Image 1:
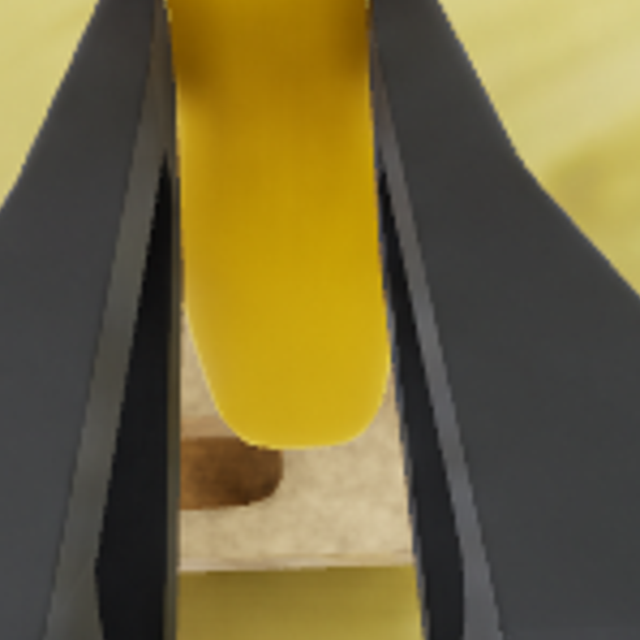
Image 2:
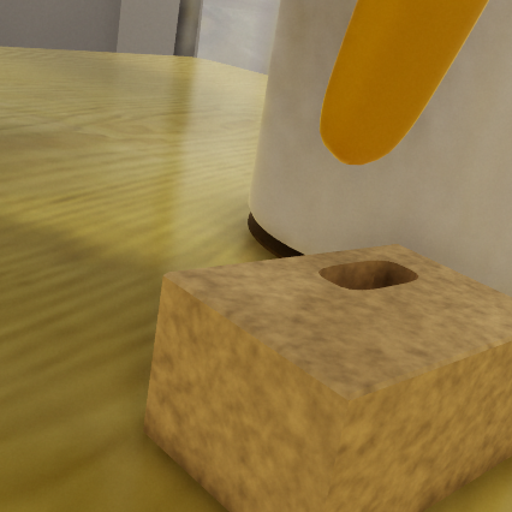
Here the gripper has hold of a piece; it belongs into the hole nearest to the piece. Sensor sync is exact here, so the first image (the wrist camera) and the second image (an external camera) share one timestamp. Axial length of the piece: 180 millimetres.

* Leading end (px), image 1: (302, 430)
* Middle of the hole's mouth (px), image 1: (194, 463)
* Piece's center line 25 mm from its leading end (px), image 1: (294, 333)
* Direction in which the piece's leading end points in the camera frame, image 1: [0.06, 0.42, 0.90]
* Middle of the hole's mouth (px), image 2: (370, 274)
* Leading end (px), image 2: (348, 158)
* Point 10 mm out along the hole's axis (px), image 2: (381, 225)
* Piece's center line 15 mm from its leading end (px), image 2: (386, 78)
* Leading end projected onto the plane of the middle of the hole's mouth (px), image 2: (322, 285)
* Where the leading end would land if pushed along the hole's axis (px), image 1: (303, 450)

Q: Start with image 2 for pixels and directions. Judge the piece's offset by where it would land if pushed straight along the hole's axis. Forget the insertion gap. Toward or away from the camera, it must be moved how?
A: Away from the camera

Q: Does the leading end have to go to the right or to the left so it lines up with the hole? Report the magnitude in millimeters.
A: 8.3 mm right

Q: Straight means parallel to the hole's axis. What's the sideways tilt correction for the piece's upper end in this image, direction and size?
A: Left, 14°

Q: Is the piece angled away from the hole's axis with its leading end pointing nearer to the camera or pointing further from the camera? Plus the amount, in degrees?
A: 11° further

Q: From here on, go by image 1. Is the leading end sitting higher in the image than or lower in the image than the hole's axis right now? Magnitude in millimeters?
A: 1.6 mm higher
